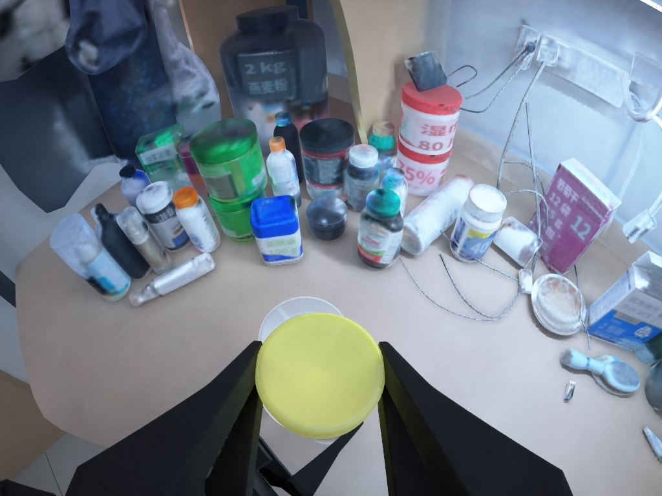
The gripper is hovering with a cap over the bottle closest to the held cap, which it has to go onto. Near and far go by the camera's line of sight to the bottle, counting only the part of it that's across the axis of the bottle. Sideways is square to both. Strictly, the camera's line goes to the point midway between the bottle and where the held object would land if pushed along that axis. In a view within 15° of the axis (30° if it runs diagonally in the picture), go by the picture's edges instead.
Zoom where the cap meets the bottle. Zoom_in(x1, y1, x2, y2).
zoom_in(190, 186, 500, 496)
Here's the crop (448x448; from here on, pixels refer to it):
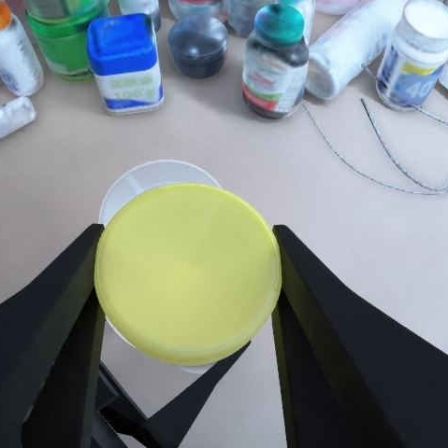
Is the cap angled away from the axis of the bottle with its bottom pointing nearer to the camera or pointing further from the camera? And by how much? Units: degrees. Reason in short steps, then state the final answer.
If it were straight, the cap would be seen about 14° from end-on
It's seen about 15° from end-on
Its back end leans 15 - 14 = 1° further from the camera, so its bottom points nearer to the camera
Final answer: 1 degree nearer
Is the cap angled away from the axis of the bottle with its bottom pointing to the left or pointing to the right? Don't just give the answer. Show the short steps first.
Bottom at [188, 284]
10 mm back along its center line: [188, 273]
If it were straight, that would be at [184, 275]
The difference has a component of 4.0 px to the right
At about 4.36 px/mm, that's 4.0 / 4.36 = 0.9 mm
Its back end leans asin(0.9 / 10) = 5° that way, so its bottom points to the left
Final answer: left
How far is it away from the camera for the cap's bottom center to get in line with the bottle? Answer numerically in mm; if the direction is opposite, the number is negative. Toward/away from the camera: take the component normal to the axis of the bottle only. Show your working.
Bottom at [188, 284], bottle at [163, 216]
Gap along the axis ≈ 4.2 mm
Pushed straight on, it lands at [189, 288]
Its miss has a component of 75.9 px nearer to the camera
Scale that way ≈ 3.51 px/mm
Offset = 75.9 / 3.51 = 21.6 mm
Final answer: 21.6
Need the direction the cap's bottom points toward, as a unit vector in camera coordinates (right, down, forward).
[-0.03, 0.64, 0.77]
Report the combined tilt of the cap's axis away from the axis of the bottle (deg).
5
